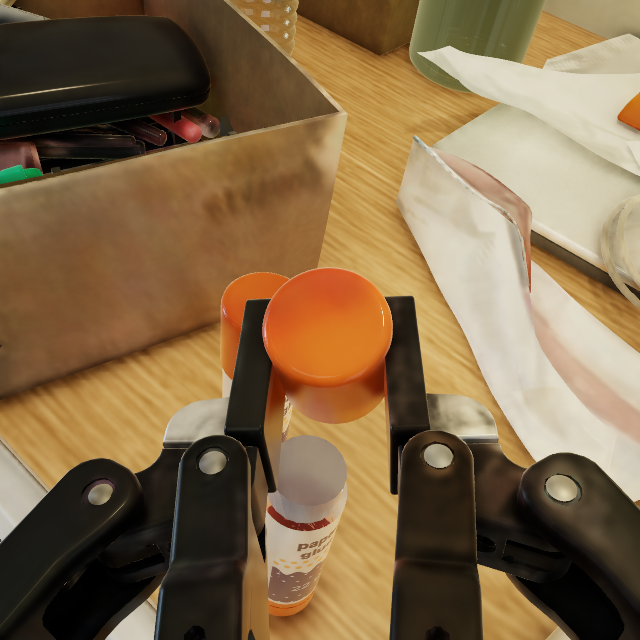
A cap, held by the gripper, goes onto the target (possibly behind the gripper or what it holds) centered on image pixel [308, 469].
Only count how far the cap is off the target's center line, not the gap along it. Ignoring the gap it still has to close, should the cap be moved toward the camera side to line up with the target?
Yes

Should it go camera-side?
Yes.

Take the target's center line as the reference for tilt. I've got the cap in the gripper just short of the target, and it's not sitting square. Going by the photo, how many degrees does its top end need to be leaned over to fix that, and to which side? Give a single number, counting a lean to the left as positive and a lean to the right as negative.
-8°

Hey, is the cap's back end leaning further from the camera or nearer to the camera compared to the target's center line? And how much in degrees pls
19 degrees nearer

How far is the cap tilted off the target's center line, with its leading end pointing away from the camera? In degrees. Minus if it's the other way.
19
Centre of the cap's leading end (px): (335, 369)
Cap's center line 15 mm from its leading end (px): (331, 346)
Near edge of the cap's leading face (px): (325, 423)
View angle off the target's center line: 29 degrees
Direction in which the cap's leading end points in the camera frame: [0.08, 0.41, 0.91]
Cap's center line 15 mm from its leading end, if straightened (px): (345, 329)
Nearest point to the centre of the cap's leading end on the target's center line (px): (325, 393)
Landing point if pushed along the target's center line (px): (317, 446)
